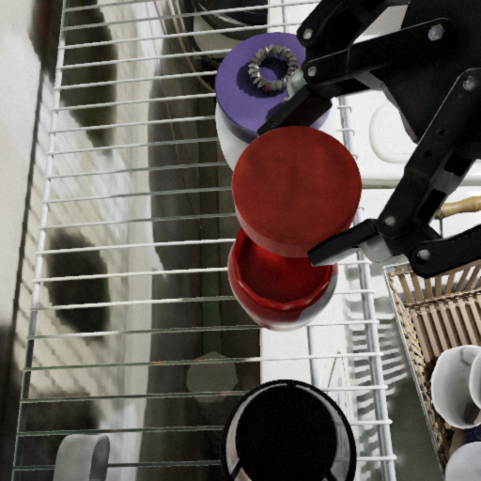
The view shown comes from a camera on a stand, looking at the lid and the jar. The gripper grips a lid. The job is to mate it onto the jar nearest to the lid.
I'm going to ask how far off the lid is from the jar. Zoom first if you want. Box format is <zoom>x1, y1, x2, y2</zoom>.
<zoom>120, 100, 380, 360</zoom>
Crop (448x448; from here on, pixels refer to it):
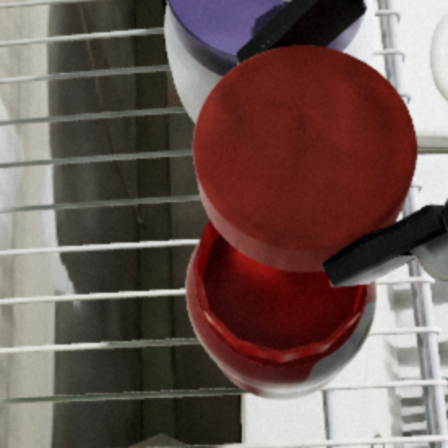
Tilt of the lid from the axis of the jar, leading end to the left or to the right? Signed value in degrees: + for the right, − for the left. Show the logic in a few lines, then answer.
Leading end at (301, 172)
20 mm back along its center line: (303, 145)
If it were straight, that would be at (304, 145)
The difference has a component of 0.2 px to the left
At about 3.58 px/mm, that's 0.2 / 3.58 = 0.1 mm
Its rear end leans asin(0.1 / 20) = 0° that way
Final answer: 0
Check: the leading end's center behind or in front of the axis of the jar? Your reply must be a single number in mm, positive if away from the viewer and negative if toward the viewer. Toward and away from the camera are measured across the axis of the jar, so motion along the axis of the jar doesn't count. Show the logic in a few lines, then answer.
Leading end at (301, 172), jar at (281, 265)
Gap along the axis ≈ 20.2 mm
Pushed straight on, it lands at (298, 195)
Its miss has a component of 71.1 px away from the viewer
Scale that way ≈ 2.88 px/mm
Offset = 71.1 / 2.88 = 24.7 mm
Final answer: +24.7
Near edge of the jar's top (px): (273, 354)
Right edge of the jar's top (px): (371, 273)
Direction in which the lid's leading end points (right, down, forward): [0.08, 0.30, 0.95]
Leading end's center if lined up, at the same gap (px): (282, 248)
